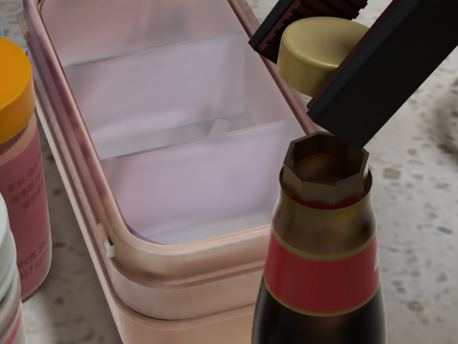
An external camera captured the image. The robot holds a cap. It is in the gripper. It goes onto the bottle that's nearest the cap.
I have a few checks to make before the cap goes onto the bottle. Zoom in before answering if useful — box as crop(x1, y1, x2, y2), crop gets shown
crop(198, 0, 458, 260)
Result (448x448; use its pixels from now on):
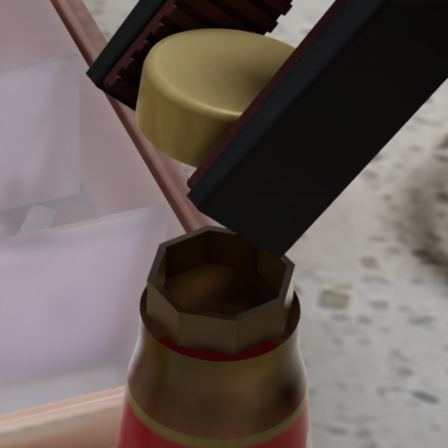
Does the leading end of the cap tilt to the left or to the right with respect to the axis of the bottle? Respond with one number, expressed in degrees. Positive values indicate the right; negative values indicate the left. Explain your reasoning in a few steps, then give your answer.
Leading end at (227, 128)
10 mm back along its center line: (235, 79)
If it were straight, that would be at (229, 83)
The difference has a component of 6.5 px to the right
At about 5.67 px/mm, that's 6.5 / 5.67 = 1.1 mm
Its top leans asin(1.1 / 10) = 6° that way, so its leading end points to the left
Answer: -6
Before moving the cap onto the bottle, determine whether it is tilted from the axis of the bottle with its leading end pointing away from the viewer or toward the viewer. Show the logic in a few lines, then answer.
If it were straight, the cap would be seen about 53° from end-on
It's seen about 61° from end-on
Its top leans 61 - 53 = 8° away from the viewer, so its leading end points toward the viewer
Answer: Toward
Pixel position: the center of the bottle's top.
(221, 272)
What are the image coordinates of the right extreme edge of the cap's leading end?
(320, 141)
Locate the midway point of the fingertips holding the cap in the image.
(190, 152)
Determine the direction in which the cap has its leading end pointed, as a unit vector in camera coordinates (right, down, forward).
[-0.11, 0.83, 0.55]
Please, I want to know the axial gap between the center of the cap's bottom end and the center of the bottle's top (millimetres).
33.7 mm
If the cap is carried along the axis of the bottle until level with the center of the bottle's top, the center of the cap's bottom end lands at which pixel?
(221, 273)
